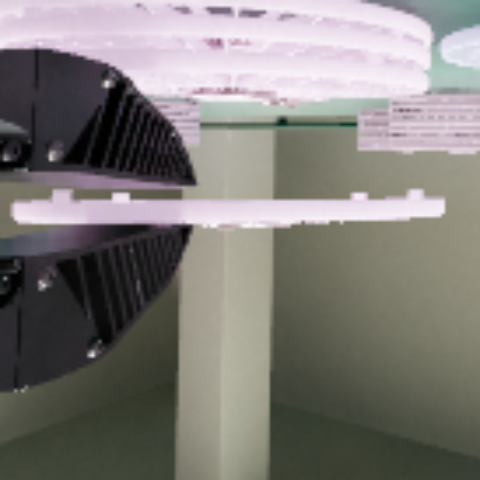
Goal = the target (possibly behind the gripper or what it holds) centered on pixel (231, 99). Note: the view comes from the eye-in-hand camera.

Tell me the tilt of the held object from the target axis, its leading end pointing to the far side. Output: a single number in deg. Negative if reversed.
5
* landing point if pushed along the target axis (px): (250, 99)
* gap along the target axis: 33 mm
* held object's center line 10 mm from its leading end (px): (247, 220)
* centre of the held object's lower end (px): (248, 191)
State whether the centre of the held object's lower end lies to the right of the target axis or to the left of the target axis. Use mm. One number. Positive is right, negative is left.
7
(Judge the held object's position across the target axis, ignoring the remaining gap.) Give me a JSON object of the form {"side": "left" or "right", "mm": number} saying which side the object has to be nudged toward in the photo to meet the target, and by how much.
{"side": "left", "mm": 7}
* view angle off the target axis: 87 deg
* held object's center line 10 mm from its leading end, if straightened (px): (248, 219)
